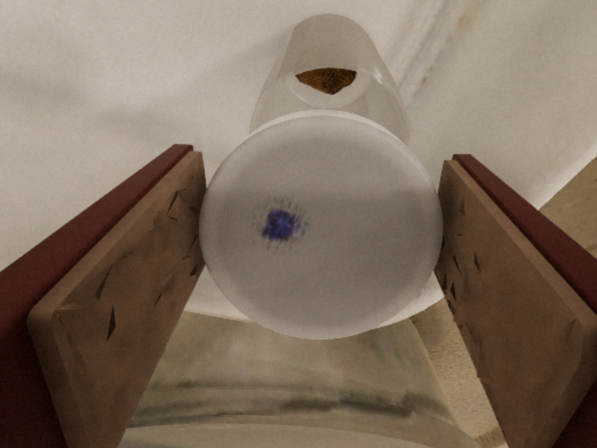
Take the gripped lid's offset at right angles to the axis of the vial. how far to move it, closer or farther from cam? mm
closer, 4 mm
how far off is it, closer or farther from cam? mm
farther, 4 mm
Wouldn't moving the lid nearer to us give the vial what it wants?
Yes
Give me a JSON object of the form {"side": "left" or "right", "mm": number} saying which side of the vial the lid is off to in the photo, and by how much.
{"side": "left", "mm": 2}
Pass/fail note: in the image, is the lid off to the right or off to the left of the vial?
Off to the left
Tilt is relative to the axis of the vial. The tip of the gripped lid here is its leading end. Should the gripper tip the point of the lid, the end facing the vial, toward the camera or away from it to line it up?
Toward the camera
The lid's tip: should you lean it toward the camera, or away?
toward
